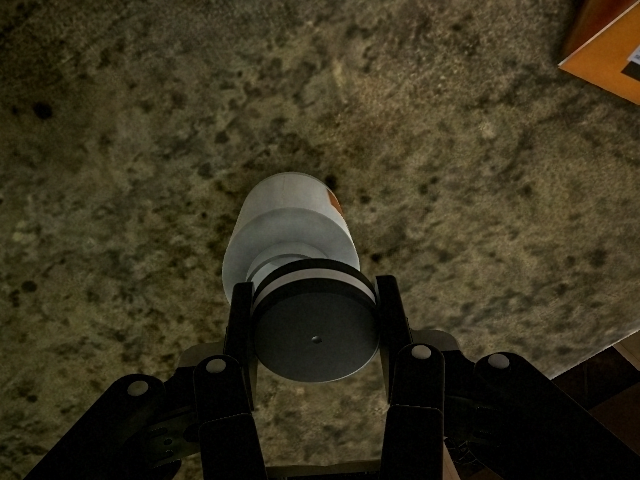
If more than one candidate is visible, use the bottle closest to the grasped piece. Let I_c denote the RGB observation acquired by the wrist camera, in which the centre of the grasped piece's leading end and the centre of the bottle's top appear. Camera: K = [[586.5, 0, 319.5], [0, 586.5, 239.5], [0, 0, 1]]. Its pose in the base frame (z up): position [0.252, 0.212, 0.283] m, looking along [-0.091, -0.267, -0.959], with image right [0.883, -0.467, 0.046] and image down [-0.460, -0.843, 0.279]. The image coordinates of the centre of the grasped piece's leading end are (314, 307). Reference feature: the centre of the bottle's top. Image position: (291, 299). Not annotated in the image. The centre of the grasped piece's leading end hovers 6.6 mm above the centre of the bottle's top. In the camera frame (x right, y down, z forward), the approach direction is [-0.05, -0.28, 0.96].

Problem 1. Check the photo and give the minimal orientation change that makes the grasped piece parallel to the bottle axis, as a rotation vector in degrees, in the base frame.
[-17, 9, 0]
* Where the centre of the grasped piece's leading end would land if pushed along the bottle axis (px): (314, 299)

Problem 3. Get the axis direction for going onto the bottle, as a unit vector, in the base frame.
[0.00, 0.00, -1.00]

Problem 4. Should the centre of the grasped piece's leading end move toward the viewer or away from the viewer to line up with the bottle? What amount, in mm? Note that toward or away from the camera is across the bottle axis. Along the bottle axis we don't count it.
0.3 mm toward

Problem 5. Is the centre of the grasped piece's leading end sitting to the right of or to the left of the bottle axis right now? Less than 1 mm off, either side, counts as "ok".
Right

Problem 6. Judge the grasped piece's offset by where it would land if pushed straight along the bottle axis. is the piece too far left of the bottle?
no

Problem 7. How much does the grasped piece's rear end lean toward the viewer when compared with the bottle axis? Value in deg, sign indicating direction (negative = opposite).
-19

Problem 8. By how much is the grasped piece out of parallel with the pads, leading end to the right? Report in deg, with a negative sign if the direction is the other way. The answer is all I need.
0
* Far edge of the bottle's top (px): (293, 343)
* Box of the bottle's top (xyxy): [242, 253, 339, 343]
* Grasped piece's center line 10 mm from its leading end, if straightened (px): (316, 320)

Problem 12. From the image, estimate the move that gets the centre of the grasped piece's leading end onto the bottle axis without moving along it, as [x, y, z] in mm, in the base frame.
[-6.6, 3.5, 0.0]
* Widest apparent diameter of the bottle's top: 97 px
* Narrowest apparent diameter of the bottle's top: 89 px
